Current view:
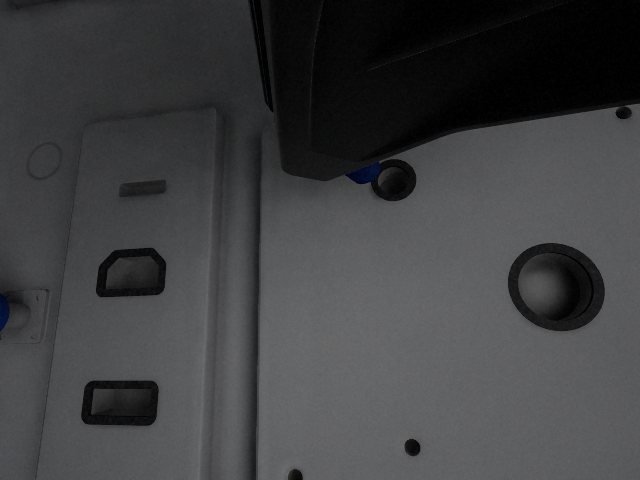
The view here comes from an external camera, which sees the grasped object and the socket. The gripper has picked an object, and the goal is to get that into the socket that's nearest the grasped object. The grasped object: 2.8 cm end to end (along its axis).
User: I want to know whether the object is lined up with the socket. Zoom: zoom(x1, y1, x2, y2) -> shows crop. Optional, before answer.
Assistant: zoom(280, 90, 430, 240)
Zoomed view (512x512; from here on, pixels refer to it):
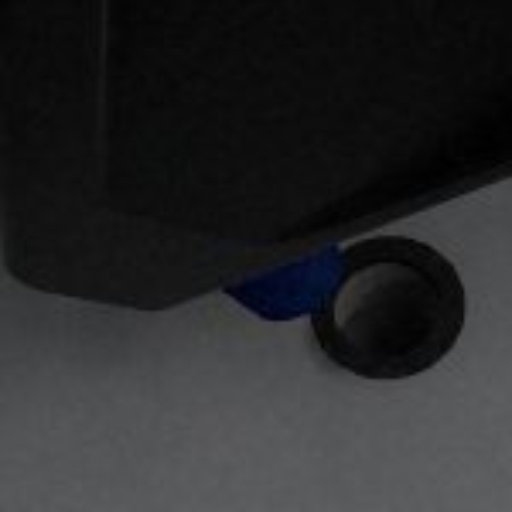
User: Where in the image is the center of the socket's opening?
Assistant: x=387, y=306
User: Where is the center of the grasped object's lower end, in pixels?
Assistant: x=289, y=270
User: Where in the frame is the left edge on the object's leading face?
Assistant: x=238, y=281
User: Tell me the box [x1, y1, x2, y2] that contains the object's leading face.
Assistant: [238, 217, 341, 324]
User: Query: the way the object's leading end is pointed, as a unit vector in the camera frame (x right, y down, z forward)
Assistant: [0.45, 0.12, 0.89]
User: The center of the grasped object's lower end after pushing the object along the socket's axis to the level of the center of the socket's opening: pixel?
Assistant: x=299, y=332
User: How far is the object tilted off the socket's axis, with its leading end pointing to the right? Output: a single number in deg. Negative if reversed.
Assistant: 16
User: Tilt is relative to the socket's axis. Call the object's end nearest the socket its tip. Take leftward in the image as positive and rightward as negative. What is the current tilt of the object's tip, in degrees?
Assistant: -16°
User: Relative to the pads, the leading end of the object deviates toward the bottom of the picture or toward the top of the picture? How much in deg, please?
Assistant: Can't tell exactly from this view: probably between 22° up and 33° down. I'd look again from closer, or from another side.
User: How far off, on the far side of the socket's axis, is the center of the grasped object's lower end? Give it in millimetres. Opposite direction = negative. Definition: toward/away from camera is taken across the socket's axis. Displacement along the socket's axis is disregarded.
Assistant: -2
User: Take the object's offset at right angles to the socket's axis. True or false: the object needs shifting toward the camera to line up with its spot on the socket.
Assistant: False
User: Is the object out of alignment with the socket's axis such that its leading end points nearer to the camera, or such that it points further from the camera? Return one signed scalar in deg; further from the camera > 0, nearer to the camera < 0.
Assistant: 5
